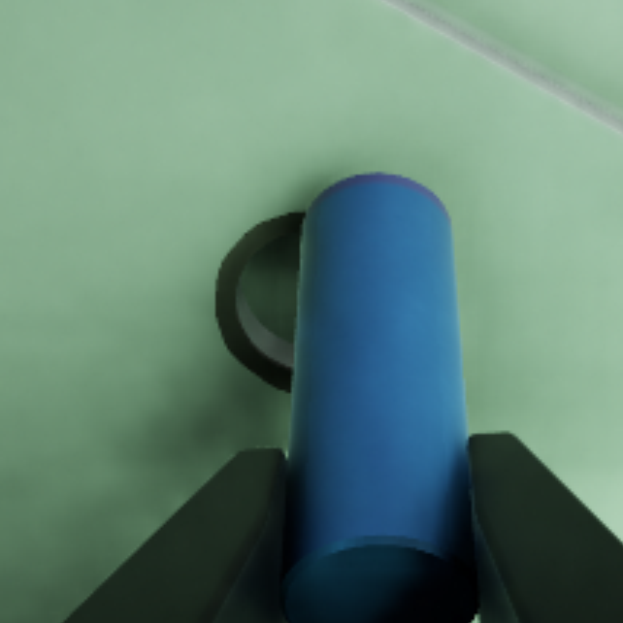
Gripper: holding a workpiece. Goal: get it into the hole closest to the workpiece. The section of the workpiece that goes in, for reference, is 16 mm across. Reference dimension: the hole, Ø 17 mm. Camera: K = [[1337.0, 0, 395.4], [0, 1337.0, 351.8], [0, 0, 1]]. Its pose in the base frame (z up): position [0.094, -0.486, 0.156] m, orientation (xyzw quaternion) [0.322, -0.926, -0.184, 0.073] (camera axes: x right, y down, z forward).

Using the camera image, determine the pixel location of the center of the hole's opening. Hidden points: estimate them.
(312, 303)

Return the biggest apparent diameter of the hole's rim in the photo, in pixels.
153 px

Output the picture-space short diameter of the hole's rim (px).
142 px

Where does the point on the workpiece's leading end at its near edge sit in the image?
(383, 169)

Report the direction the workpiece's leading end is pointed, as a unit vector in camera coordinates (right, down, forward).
[-0.02, -0.67, 0.74]

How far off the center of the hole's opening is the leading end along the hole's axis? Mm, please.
3.8 mm

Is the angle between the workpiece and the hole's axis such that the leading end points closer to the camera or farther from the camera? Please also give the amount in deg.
closer, 19 degrees

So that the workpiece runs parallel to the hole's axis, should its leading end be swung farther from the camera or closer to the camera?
farther

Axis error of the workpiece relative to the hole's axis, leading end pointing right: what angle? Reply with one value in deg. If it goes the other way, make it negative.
-1

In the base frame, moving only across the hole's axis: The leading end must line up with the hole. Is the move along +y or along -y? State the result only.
+y

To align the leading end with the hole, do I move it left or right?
left

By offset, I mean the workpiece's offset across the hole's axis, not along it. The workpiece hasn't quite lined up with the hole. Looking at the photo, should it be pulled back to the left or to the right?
It should be pulled back to the left.

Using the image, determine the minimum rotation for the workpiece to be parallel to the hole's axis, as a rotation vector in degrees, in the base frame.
[15, 12, 0]

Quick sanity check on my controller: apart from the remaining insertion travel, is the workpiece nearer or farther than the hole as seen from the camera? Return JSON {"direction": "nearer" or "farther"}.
{"direction": "nearer"}

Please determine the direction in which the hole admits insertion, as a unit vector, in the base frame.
[0.00, 0.00, -1.00]

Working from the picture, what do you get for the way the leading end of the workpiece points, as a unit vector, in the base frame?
[0.21, -0.26, -0.94]
